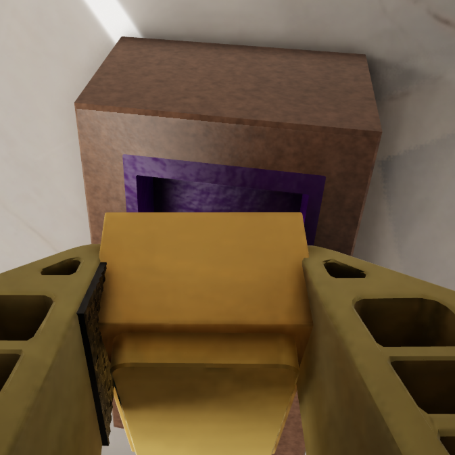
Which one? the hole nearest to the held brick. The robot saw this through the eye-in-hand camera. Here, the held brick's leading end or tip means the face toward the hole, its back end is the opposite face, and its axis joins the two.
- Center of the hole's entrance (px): (214, 296)
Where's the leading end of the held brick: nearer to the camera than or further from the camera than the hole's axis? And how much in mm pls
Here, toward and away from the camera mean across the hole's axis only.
Nearer, 14.4 mm
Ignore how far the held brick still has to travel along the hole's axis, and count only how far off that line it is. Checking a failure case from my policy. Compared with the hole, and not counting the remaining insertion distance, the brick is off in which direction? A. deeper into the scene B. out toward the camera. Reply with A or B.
B
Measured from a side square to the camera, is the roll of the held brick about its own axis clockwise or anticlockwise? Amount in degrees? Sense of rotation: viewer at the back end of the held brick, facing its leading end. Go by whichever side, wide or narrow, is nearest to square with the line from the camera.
0 degrees
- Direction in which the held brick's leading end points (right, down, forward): [0.02, -0.73, 0.68]
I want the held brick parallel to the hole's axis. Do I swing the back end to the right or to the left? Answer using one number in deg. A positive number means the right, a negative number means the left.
-11
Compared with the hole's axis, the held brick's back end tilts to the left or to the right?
Right
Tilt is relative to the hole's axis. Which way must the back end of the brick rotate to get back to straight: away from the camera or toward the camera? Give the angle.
Toward the camera, 12°
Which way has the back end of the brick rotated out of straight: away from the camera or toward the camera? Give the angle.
Away from the camera, 12°
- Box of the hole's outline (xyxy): [135, 174, 309, 392]
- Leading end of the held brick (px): (202, 305)
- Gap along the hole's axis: 15.3 mm
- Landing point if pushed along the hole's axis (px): (212, 252)
